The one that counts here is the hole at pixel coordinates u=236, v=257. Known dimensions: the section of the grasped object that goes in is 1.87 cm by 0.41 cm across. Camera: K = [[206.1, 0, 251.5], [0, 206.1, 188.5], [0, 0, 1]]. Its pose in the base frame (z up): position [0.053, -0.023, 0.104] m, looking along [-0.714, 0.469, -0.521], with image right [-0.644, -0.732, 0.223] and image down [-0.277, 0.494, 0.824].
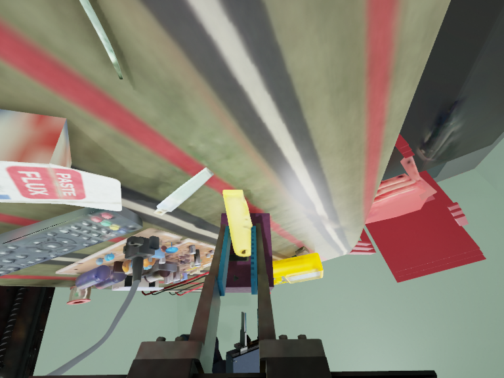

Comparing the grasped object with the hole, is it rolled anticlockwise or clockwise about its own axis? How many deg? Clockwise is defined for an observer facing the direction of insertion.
Anticlockwise, 1°
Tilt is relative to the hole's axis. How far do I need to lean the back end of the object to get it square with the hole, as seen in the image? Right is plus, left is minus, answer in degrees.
4°
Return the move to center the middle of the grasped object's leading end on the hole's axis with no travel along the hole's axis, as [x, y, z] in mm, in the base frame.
[5.8, 6.3, -1.2]
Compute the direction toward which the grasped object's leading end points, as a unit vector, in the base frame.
[-0.74, 0.64, 0.21]
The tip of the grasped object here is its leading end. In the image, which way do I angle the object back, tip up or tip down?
Tip up
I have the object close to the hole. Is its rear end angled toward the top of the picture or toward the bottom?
Top
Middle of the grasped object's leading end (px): (245, 255)
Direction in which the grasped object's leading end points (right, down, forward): [0.06, 0.69, 0.72]
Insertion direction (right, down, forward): [-0.02, 0.54, 0.84]
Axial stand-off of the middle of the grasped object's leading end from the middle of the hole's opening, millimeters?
Hard to tell from nearly end-on: probably 0 to 22 mm. A side view would settle it.
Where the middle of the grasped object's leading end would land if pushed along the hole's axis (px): (245, 256)
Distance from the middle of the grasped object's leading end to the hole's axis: 8.7 mm
